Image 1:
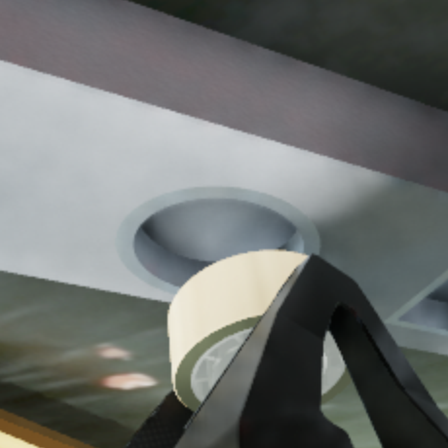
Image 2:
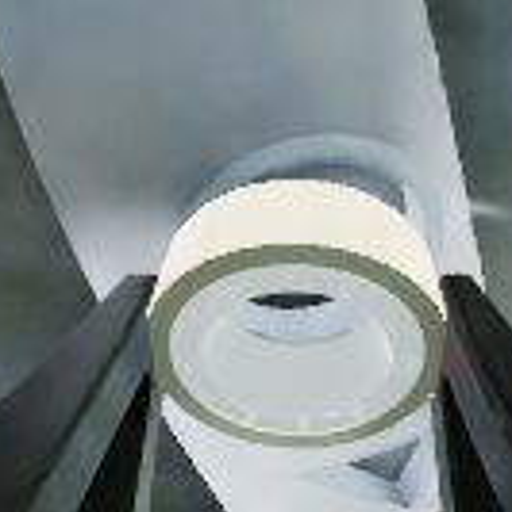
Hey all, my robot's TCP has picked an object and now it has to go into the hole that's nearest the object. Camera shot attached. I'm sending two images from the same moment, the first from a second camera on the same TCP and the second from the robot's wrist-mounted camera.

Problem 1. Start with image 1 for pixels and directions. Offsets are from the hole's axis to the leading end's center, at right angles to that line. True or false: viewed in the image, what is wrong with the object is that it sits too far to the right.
True
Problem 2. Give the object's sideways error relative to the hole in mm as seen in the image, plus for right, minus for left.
+10 mm
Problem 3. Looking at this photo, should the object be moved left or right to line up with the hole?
It should be moved left.
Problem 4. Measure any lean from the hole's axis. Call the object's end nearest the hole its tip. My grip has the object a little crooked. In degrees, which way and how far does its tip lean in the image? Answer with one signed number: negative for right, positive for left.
7.9°
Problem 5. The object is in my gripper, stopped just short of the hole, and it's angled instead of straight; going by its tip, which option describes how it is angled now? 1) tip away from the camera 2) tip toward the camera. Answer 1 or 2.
1
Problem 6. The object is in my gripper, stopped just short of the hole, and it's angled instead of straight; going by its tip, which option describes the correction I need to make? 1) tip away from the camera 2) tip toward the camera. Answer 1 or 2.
2
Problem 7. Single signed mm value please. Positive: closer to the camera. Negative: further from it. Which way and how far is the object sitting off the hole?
2
